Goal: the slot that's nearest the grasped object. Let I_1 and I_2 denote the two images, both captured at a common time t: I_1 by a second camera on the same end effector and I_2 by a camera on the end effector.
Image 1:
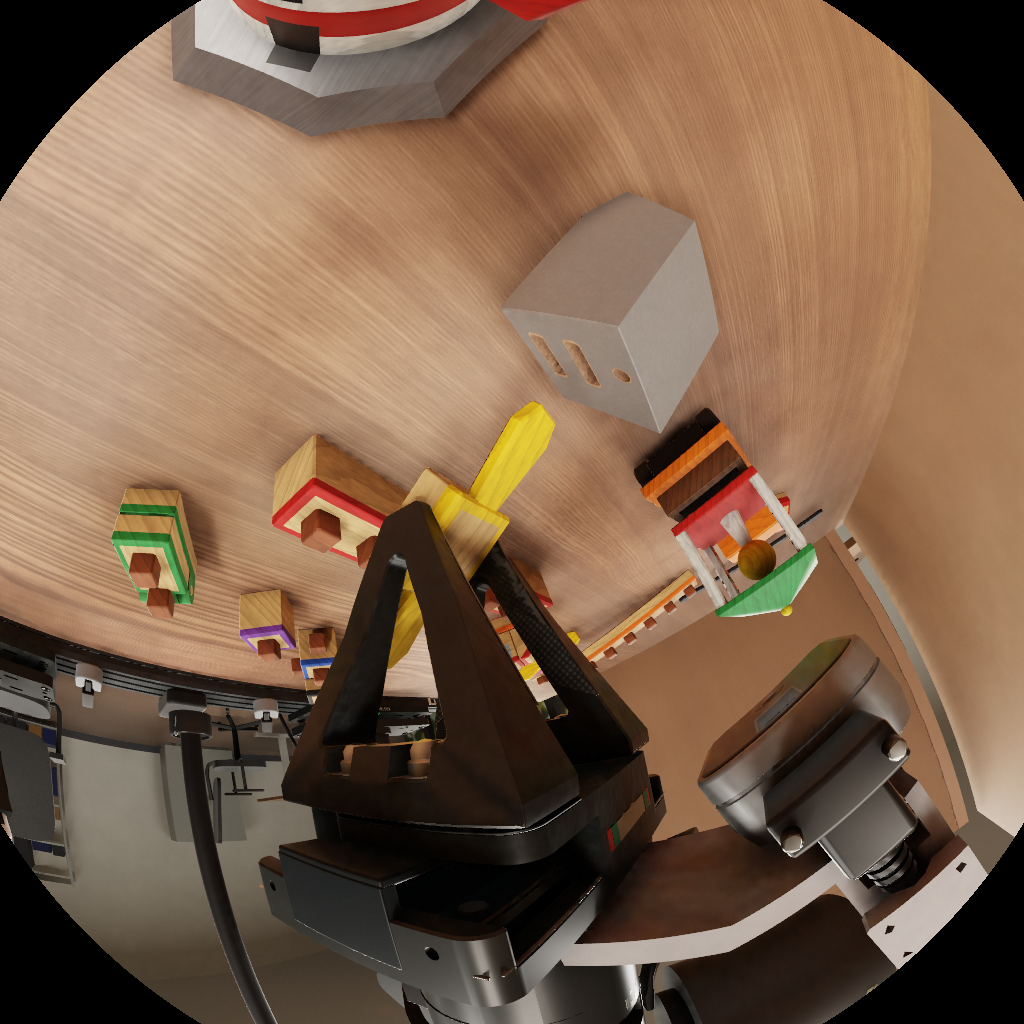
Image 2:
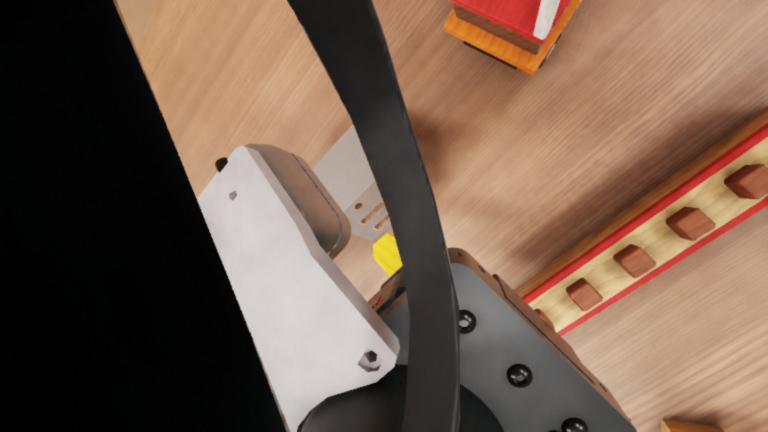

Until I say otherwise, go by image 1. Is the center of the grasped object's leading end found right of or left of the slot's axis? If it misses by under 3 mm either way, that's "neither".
neither
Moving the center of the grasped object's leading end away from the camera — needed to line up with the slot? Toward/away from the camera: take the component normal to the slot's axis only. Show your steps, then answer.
Image 1: leading end at (544, 411), slot at (583, 364)
Image 2: leading end at (380, 239), slot at (373, 213)
Let g be the gap along the axis, d the offset away from image 1's camera, and s the offset to the right in image 1
s ≈ -1.3 mm
In image 1 it looks 17.7 mm out along the axis: 0.91 g + 0.42 d = 17.7
In image 2 it looks -3.8 mm across the axis (right is positive): 0.95 d + 0.31 s = -3.8
Solving: g = 21.1 mm, d = -3.6 mm
Final answer: yes
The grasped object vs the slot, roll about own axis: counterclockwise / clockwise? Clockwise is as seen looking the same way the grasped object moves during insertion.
clockwise
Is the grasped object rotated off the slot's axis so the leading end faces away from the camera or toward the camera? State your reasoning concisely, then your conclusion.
If it were straight, the grasped object would be seen about 73° from end-on
It's seen about 78° from end-on
Its back end leans 78 - 73 = 5° away from the camera, so its leading end points toward the camera
Final answer: toward
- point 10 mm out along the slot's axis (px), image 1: (566, 388)
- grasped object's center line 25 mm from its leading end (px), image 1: (496, 481)
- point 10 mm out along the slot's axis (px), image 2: (379, 223)
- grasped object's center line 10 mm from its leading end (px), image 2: (388, 251)
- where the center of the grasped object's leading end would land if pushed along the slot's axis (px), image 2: (368, 215)
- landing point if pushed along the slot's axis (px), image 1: (582, 358)
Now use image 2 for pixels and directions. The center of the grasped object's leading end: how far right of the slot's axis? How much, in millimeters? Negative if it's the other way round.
-3.8
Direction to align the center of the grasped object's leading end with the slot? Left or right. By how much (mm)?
3.8 mm right
